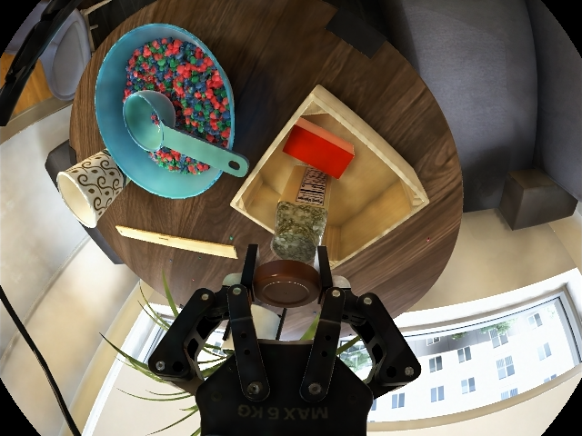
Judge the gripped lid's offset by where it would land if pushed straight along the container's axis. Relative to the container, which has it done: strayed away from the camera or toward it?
toward
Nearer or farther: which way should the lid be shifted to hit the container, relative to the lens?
Farther
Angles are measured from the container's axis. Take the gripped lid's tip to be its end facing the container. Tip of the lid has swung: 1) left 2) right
1
